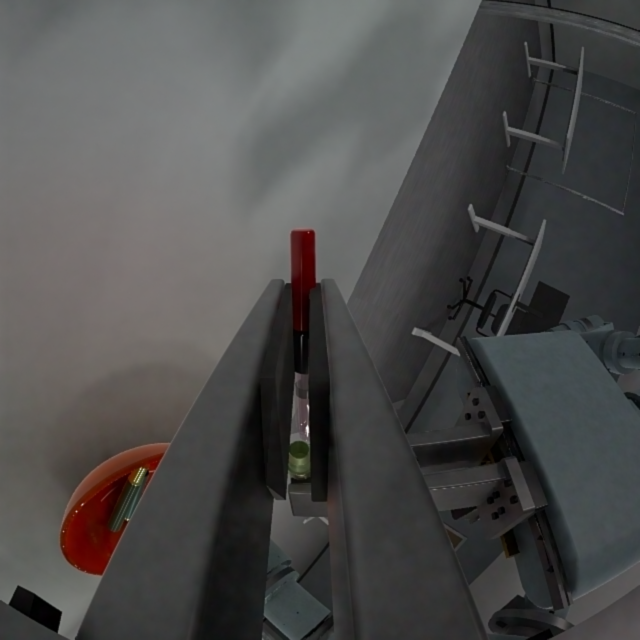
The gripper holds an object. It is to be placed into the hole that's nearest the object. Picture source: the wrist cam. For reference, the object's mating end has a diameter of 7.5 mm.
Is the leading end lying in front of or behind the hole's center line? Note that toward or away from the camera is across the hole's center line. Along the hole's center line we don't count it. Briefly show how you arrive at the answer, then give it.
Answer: Leading end at [307, 435], hole at [298, 449]
Gap along the axis ≈ 3.3 mm
Pushed straight in, it lands at [307, 440]
Its miss has a component of 8.9 px away from the viewer
Scale that way ≈ 2.32 px/mm
Offset = 8.9 / 2.32 = 3.8 mm
Final answer: Behind
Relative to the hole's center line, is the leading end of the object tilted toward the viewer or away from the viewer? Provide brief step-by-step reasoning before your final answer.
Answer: Leading end at [307, 435]
50 mm back along its center line: [303, 305]
If it were straight, that would be at [304, 324]
The difference has a component of 22.7 px away from the viewer
At about 2.25 px/mm, that's 22.7 / 2.25 = 10.1 mm
Its rear end leans asin(10.1 / 50) = 12° that way, so its leading end points toward the viewer
Final answer: Toward
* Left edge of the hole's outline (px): [288, 449]
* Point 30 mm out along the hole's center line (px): [295, 397]
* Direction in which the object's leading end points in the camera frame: [0.00, 0.90, 0.43]
